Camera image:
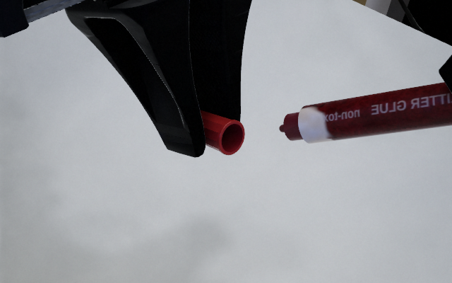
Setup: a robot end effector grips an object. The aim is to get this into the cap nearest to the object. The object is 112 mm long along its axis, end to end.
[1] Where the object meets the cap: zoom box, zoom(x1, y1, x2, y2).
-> zoom(200, 40, 380, 220)
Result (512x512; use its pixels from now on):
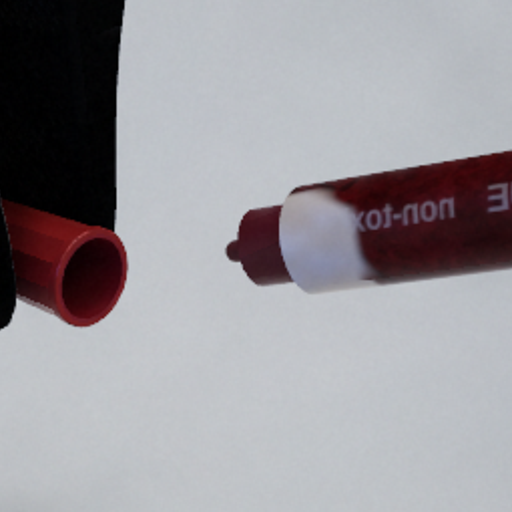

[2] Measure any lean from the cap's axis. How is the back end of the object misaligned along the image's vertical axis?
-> Tilted up

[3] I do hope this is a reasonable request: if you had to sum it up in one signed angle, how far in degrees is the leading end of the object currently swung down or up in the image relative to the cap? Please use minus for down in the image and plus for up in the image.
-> -22.3°

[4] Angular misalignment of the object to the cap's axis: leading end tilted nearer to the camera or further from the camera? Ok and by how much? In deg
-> Nearer, 1.2°

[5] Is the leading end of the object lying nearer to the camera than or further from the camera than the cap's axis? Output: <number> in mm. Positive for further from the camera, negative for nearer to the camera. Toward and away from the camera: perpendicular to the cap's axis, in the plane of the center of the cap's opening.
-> +1.4

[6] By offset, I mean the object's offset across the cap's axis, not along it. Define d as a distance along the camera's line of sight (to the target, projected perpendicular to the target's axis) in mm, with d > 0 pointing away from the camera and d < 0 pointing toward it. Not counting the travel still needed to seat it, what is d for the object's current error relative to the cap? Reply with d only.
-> 1.4

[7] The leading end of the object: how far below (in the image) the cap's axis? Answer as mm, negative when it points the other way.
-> -9.7

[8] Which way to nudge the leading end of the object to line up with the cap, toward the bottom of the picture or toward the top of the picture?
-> Down

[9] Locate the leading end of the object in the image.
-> (227, 252)

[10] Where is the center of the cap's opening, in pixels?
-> (92, 278)

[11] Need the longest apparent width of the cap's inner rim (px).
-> 84 px

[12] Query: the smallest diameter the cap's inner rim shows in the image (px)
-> 56 px

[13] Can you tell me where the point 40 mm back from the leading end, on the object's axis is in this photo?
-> (492, 212)

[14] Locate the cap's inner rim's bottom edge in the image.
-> (78, 318)

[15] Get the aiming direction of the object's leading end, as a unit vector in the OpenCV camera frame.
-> [-0.77, 0.11, 0.62]

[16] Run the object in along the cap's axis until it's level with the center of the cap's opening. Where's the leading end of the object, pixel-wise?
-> (121, 216)
